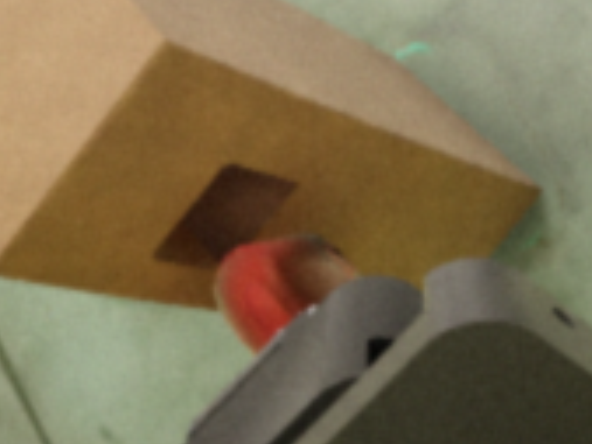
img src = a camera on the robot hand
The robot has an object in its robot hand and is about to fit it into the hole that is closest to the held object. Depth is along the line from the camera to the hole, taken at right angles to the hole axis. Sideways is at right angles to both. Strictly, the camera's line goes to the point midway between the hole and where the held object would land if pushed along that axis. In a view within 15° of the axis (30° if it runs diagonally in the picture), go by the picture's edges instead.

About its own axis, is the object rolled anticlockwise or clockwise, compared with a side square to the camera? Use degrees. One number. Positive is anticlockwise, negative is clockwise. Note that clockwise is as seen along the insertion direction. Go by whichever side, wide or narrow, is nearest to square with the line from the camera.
+33.6

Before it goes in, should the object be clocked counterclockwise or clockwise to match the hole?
clockwise

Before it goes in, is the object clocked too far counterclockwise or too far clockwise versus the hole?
counterclockwise

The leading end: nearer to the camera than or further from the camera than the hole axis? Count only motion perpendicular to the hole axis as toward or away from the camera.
Further

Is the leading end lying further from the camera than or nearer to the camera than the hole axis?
Further

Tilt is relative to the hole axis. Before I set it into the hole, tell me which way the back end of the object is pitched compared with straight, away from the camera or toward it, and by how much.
Away from the camera by 8.7°

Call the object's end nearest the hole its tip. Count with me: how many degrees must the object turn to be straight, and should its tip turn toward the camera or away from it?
8.7 degrees, away from the camera.

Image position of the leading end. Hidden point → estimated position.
[250, 253]

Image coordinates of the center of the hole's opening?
[226, 220]

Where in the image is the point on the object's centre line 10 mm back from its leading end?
[287, 293]

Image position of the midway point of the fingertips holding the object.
[375, 389]

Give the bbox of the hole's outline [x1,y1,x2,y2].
[148, 161, 299, 272]

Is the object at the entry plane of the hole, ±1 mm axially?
No

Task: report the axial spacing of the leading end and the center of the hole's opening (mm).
4.4 mm

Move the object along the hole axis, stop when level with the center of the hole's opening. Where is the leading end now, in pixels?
[236, 236]

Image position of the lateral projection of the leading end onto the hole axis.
[240, 237]
